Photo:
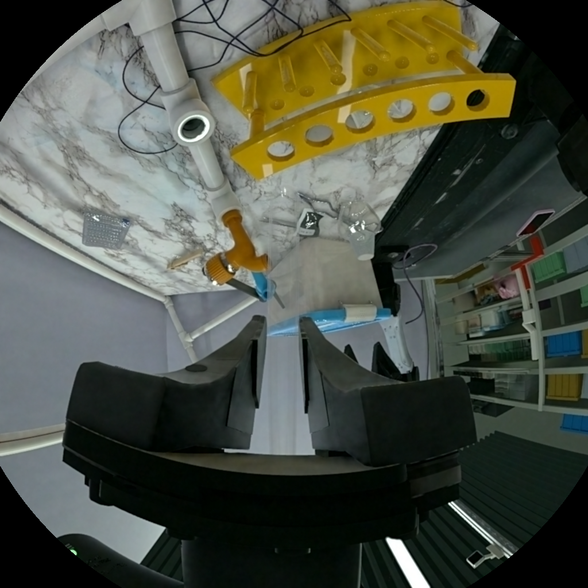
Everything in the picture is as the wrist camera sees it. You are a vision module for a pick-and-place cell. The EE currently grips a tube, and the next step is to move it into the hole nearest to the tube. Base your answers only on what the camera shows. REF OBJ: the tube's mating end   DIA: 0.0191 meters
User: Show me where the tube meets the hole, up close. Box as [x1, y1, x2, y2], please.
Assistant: [170, 120, 350, 300]
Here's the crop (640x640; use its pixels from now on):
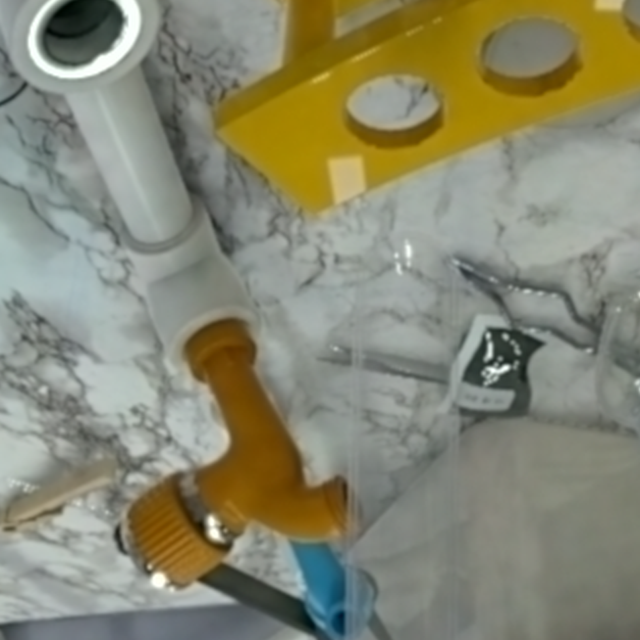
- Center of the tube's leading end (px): (408, 236)
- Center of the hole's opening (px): (395, 114)
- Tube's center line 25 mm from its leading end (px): (405, 355)
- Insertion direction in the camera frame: [-0.09, -0.97, 0.23]
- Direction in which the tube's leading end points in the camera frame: [0.01, -1.00, 0.03]
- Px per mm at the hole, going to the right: 4.6
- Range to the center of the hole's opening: 19.1 cm
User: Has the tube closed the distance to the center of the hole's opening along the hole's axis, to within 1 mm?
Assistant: No
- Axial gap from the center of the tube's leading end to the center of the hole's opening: 0.0361 m
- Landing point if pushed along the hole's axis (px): (397, 115)
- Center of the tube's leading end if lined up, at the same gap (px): (406, 235)
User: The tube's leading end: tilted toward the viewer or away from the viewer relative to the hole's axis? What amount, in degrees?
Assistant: 11° toward
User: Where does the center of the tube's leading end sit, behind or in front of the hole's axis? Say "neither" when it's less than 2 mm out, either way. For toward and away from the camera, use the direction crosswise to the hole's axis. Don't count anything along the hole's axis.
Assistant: neither
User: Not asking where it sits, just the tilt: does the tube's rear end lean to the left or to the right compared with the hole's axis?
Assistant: Left
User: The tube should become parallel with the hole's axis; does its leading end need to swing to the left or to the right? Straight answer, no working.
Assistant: Left
